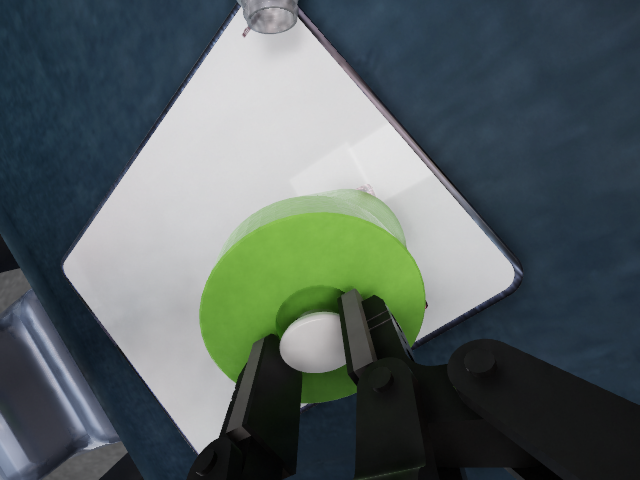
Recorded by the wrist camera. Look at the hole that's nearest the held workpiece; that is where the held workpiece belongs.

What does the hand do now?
Tilt the held workpiece's back end 9.3° closer to the camera, pivoting on its leading end. Then push it straight in.
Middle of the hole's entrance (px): (317, 321)
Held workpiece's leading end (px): (318, 327)
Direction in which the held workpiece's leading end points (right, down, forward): [-0.13, -0.51, 0.85]
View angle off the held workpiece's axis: 47.7°
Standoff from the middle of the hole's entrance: 3.7 mm
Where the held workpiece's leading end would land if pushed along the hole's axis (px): (316, 321)
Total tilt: 9.3°
